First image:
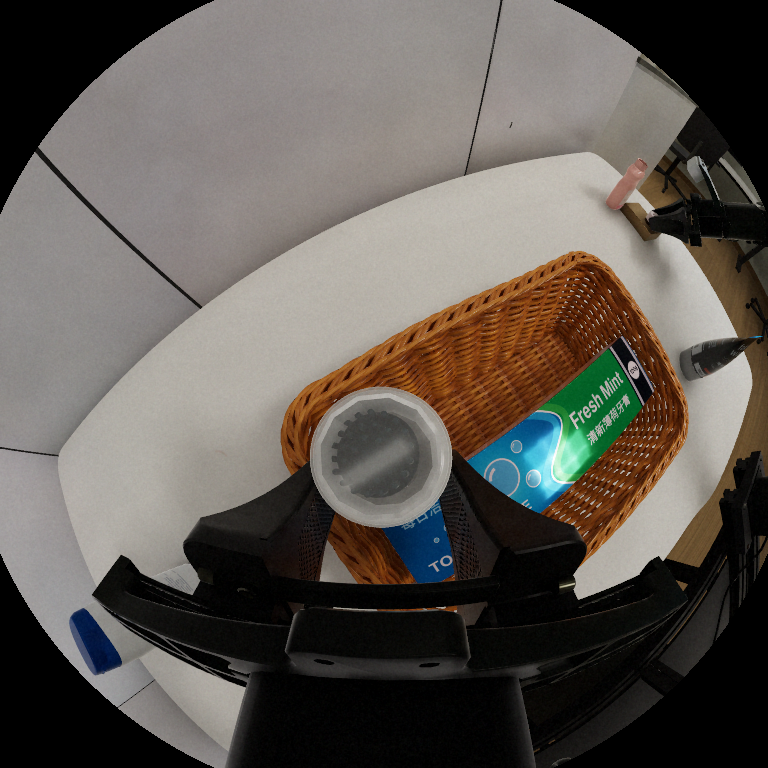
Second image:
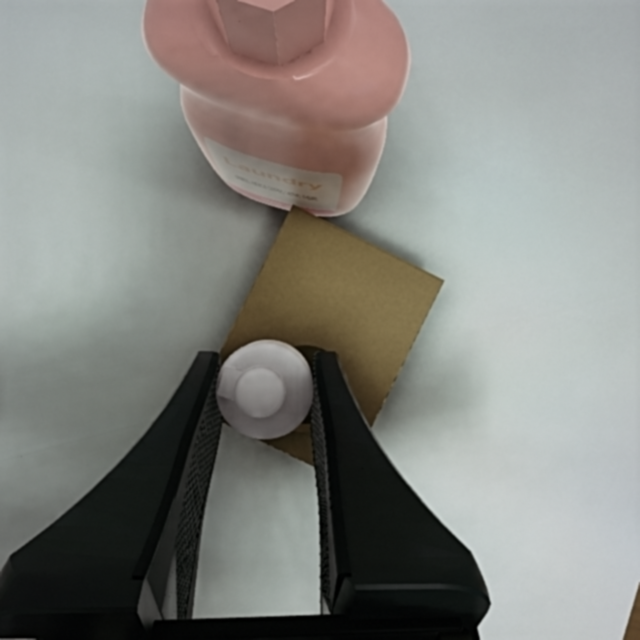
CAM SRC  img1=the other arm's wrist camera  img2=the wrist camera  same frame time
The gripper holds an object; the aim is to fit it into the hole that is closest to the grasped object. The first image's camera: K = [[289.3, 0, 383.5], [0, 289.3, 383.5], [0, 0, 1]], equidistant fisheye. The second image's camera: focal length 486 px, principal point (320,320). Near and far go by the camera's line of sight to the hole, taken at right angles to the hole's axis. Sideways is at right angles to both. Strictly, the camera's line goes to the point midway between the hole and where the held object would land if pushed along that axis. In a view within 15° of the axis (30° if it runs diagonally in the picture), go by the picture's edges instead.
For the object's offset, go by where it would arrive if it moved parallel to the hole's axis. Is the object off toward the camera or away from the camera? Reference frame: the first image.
toward the camera
